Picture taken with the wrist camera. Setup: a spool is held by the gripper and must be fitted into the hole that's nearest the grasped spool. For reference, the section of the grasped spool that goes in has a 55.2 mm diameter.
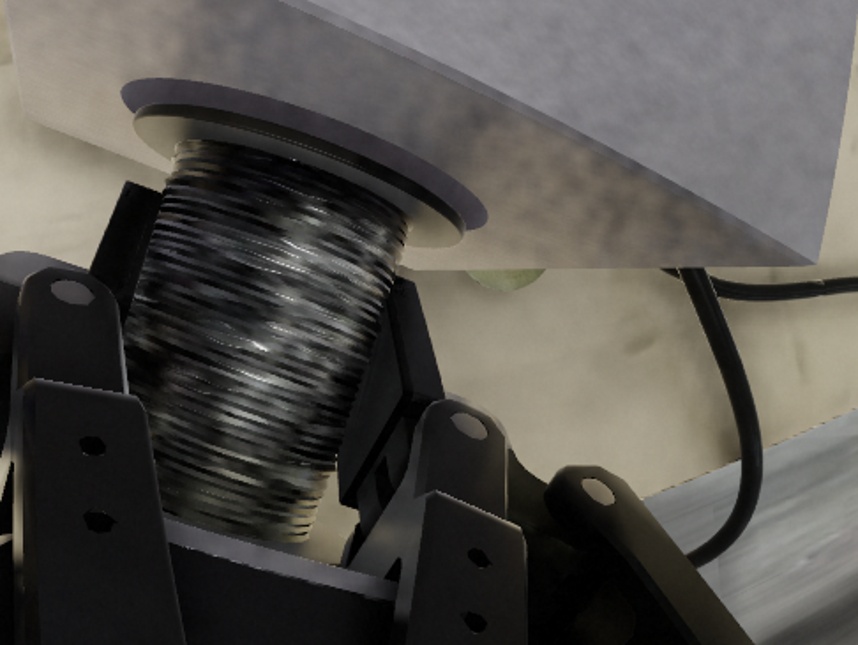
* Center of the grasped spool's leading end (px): (299, 175)
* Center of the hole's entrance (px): (302, 162)
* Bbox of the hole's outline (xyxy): [122, 78, 488, 231]
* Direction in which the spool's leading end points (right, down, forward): [0.33, -0.94, 0.11]
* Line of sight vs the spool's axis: 78°
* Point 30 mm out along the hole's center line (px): (235, 350)
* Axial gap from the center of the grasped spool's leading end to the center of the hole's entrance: 0.9 mm
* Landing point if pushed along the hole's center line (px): (301, 170)
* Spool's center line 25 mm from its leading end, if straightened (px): (246, 325)
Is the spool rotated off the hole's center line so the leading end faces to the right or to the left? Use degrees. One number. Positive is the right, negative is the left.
0
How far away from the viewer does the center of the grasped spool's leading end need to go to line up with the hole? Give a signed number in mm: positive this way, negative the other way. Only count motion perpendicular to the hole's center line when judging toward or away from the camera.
-6.3
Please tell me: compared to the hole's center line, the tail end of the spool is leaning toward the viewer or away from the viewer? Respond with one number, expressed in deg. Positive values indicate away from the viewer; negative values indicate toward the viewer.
0
